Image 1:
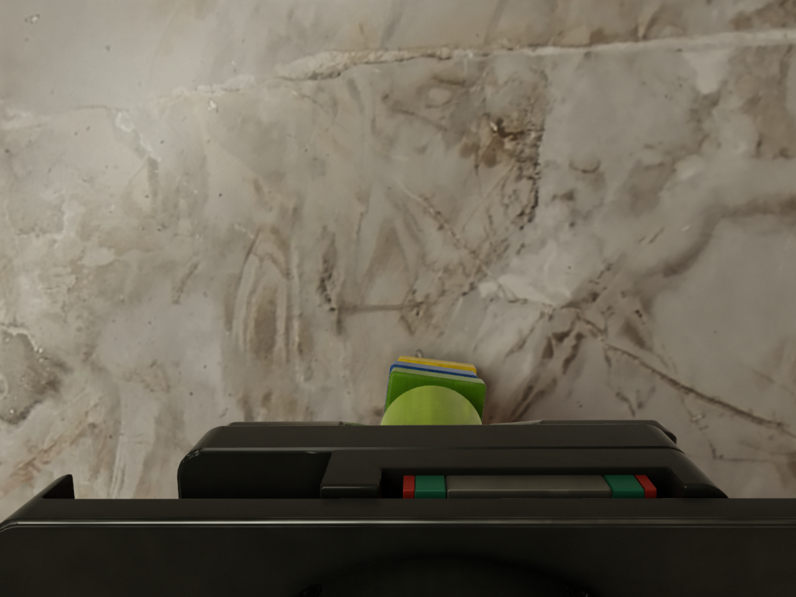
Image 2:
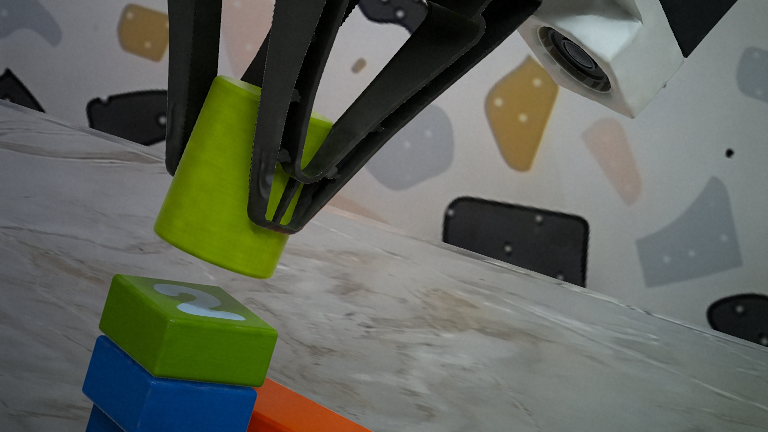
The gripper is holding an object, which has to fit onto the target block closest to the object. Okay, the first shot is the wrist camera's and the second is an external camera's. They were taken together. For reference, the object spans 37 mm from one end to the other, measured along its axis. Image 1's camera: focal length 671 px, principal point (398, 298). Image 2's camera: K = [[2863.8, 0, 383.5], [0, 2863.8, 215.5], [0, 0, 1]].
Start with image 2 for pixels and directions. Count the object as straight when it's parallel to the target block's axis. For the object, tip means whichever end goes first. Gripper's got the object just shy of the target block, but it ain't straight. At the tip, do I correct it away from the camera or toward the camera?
Away

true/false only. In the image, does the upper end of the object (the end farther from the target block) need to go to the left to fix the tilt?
true
